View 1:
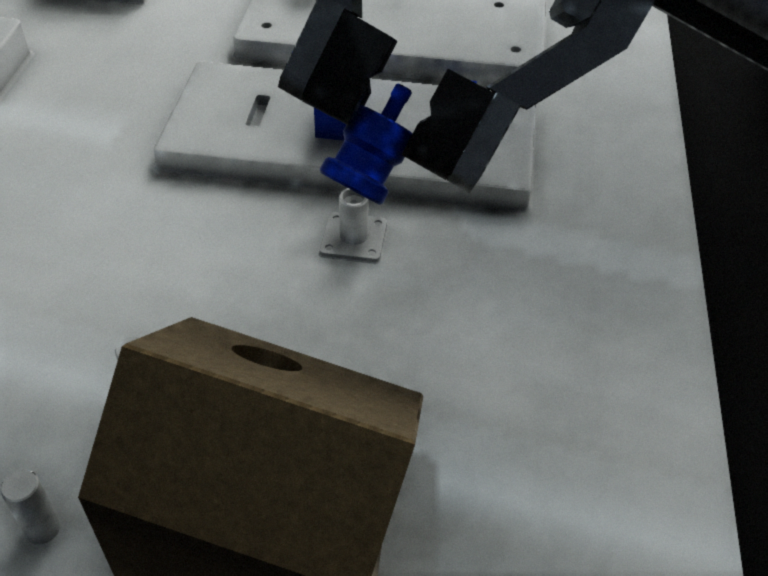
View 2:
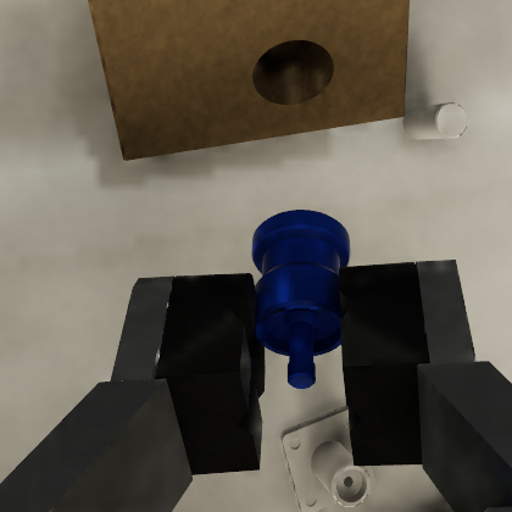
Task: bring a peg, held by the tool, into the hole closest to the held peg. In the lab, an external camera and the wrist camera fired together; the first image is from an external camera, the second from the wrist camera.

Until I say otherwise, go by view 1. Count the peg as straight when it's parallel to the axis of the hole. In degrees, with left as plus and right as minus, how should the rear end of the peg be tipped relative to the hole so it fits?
+11°
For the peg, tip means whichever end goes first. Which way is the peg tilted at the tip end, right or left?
Left
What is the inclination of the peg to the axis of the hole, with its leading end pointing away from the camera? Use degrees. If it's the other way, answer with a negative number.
0
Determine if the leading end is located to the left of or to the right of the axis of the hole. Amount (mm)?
6 mm right
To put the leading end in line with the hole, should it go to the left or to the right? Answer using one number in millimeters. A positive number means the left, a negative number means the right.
6
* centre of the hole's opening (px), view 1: (267, 357)
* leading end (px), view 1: (350, 188)
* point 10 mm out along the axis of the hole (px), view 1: (282, 309)
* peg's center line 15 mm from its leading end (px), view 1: (387, 118)
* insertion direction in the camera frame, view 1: [-0.30, 0.95, 0.11]
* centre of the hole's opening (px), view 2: (293, 73)
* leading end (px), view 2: (301, 239)
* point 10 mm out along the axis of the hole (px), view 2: (304, 111)
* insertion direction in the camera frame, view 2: [-0.18, -0.59, 0.78]
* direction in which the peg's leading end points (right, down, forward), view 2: [0.00, -0.63, 0.77]
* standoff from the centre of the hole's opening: 36 mm
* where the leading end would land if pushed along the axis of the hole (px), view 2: (261, 79)
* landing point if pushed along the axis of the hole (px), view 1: (294, 366)
